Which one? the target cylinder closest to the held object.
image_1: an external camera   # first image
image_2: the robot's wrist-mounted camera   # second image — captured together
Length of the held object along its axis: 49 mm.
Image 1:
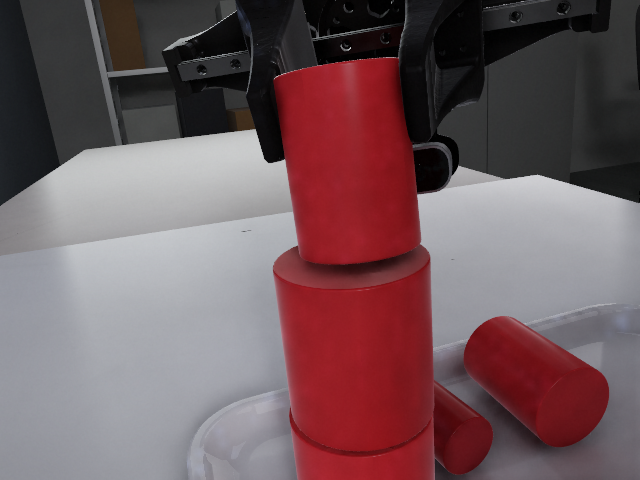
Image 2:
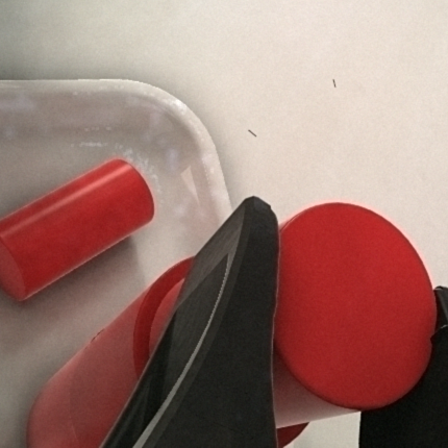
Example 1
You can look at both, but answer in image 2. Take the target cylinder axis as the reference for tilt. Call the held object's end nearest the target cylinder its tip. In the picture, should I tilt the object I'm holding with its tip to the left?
No
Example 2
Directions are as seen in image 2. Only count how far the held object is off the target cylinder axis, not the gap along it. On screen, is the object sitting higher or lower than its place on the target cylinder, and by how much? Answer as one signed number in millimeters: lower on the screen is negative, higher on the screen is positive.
-1.0 mm
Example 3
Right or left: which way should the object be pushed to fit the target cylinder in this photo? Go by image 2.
It should be pushed to the right.
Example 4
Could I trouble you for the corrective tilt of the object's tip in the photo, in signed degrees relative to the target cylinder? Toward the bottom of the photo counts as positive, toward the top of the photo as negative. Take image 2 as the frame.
+5°
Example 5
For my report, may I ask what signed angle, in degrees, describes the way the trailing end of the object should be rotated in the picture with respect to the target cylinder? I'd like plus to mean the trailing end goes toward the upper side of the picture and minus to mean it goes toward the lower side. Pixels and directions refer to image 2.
+5°
